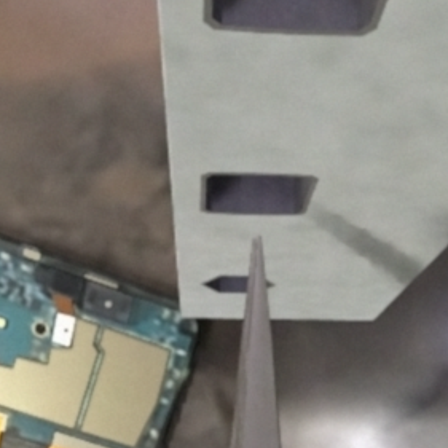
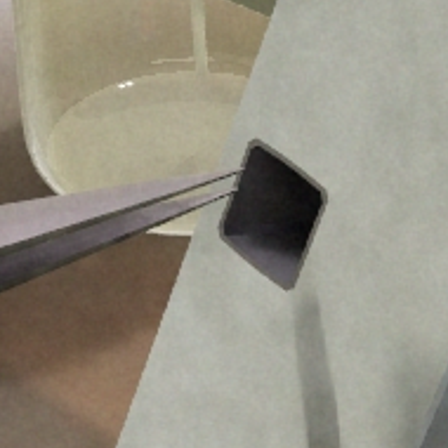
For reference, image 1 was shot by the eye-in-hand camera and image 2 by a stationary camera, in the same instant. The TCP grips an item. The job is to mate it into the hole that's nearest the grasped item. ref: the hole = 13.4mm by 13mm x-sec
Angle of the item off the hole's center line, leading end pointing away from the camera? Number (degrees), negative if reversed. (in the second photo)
-6
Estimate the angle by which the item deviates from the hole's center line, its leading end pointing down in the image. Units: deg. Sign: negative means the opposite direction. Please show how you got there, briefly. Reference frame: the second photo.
Leading end at (239, 179)
20 mm back along its center line: (102, 218)
If it were straight, that would be at (109, 181)
The difference has a component of 37.0 px down in the image
At about 9.12 px/mm, that's 37.0 / 9.12 = 4.1 mm
Its back end leans asin(4.1 / 20) = 12° that way, so its leading end points up in the image
Answer: -12
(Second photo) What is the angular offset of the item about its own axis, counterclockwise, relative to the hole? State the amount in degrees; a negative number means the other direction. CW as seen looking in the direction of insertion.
-8
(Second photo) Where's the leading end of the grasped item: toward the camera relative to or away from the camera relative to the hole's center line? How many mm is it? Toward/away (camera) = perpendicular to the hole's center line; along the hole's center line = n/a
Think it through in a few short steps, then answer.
The second photo: leading end at (239, 179), hole at (271, 214)
The first photo: leading end at (256, 236), hole at (256, 195)
Let g be the gap along the axis, d the offset away from the second photo's camera, and s the offset downward in the second photo
s ≈ -4.3 mm
In the second photo it looks 3.5 mm out along the axis: 0.7 g + 0.71 d + 0.01 s = 3.5
In the first photo it looks 0.1 mm across the axis (right is positive): -0.9 d + 0.43 s = 0.1
Solving: g = 7.3 mm, d = -2.2 mm
Answer: toward, 2.2 mm
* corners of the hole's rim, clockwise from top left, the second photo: (254, 140), (325, 193), (288, 288), (219, 233)
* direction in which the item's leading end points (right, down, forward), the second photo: [0.74, -0.27, 0.61]
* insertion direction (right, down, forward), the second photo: [0.69, -0.08, 0.72]
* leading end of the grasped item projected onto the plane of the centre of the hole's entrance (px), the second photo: (282, 178)
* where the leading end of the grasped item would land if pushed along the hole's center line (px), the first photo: (256, 181)
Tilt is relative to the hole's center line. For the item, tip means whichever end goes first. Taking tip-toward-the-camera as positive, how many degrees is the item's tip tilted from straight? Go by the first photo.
13 degrees
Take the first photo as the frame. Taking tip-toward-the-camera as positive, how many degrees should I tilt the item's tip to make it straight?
-13 degrees
